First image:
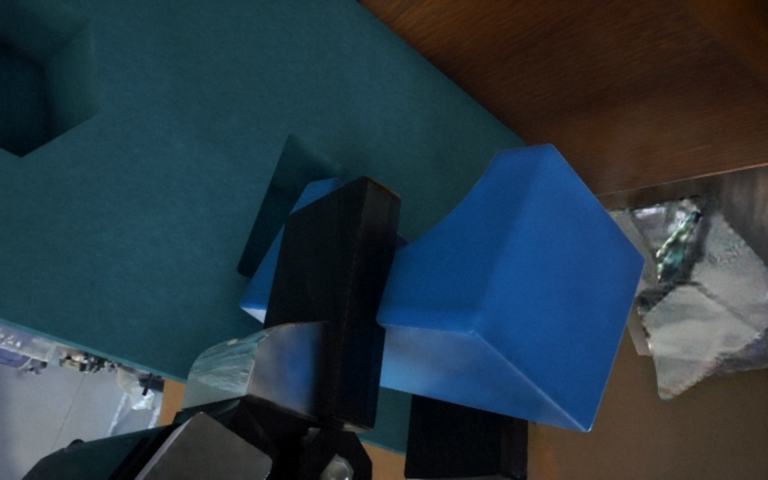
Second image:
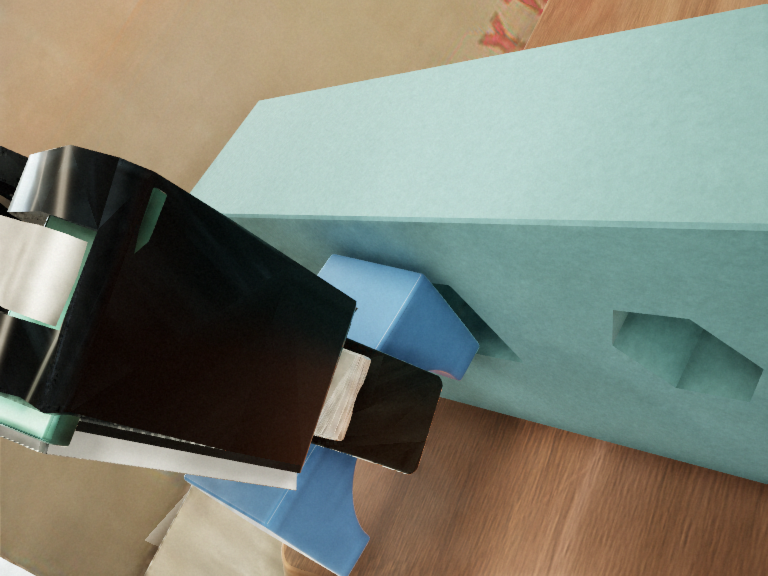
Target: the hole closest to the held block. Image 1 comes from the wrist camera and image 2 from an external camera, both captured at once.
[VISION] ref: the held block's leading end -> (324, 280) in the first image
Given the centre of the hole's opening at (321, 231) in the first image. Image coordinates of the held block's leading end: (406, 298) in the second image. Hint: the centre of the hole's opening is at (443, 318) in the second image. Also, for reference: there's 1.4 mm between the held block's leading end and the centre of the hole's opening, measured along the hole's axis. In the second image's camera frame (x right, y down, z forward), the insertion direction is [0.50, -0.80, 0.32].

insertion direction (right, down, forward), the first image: [-0.64, 0.03, 0.77]
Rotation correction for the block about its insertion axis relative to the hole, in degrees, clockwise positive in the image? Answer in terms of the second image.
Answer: -10
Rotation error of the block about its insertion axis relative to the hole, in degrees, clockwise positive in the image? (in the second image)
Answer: +10
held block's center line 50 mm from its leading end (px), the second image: (291, 487)
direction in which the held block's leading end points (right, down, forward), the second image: [0.50, -0.80, 0.32]
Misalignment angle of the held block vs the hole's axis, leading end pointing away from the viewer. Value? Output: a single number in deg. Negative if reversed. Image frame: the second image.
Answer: 0
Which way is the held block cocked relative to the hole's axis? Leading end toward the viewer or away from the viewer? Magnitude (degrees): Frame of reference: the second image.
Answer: 0°
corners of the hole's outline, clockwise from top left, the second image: (365, 275), (449, 285), (524, 363), (438, 346)
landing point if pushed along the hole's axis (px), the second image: (409, 293)
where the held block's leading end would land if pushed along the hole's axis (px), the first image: (320, 280)
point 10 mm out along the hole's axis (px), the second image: (422, 353)
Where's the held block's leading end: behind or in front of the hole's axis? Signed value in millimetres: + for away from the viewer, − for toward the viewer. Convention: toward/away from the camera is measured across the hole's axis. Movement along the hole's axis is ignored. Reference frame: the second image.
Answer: -2.8
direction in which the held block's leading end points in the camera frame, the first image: [-0.63, 0.03, 0.77]
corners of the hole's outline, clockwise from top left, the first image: (289, 131), (393, 198), (351, 325), (234, 271)
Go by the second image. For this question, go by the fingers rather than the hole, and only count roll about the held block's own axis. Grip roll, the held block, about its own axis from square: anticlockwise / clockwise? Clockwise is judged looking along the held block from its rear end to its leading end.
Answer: clockwise
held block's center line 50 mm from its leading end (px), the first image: (514, 285)
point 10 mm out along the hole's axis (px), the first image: (350, 229)
